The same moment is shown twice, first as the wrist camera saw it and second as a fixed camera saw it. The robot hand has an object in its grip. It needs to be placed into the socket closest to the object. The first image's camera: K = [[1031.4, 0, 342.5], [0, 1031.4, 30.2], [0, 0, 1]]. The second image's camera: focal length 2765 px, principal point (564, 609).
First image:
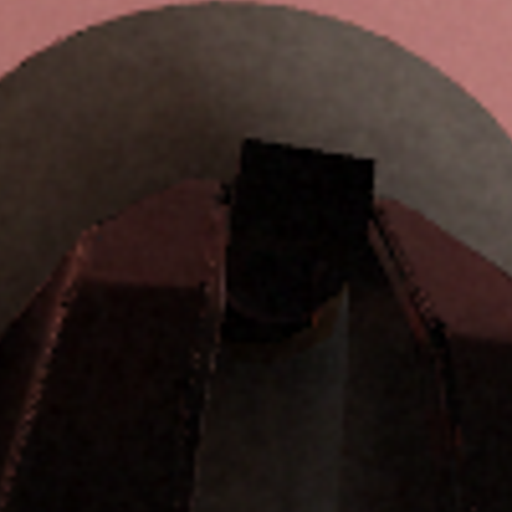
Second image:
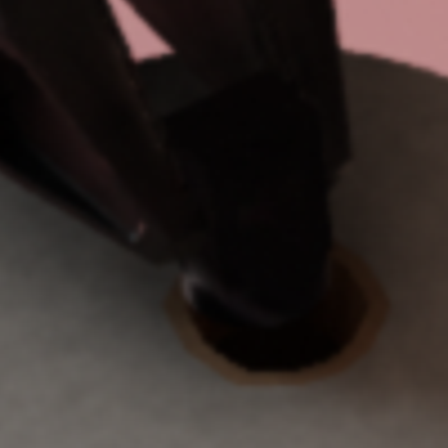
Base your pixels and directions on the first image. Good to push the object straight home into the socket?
Not yet. Swing the object's upper end 8 deg farther from the camera, pivoting on its bottom. Move the object 2 mm left. Then slide it straight in.
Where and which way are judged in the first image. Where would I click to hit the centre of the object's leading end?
(276, 258)
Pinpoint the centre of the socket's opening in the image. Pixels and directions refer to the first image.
(252, 269)
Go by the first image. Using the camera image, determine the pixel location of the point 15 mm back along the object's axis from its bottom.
(302, 197)
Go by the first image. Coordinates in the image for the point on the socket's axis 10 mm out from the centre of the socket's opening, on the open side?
(267, 216)
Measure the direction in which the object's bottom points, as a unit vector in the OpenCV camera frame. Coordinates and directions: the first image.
[-0.18, 0.49, 0.86]
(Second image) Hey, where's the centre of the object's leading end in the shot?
(257, 283)
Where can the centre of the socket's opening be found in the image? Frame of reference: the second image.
(277, 305)
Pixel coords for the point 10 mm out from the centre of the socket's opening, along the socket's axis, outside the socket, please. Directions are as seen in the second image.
(277, 215)
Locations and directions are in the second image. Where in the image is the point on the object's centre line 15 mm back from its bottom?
(237, 127)
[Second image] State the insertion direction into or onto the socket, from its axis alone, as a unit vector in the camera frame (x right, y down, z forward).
[-0.08, 0.60, 0.80]
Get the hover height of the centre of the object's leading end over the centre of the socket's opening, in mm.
3 mm
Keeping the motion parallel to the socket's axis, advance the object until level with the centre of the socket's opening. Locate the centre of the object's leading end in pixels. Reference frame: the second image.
(258, 312)
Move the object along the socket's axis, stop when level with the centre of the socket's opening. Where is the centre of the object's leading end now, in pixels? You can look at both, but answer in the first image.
(271, 274)
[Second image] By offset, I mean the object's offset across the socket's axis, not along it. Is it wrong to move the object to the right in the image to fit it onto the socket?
No
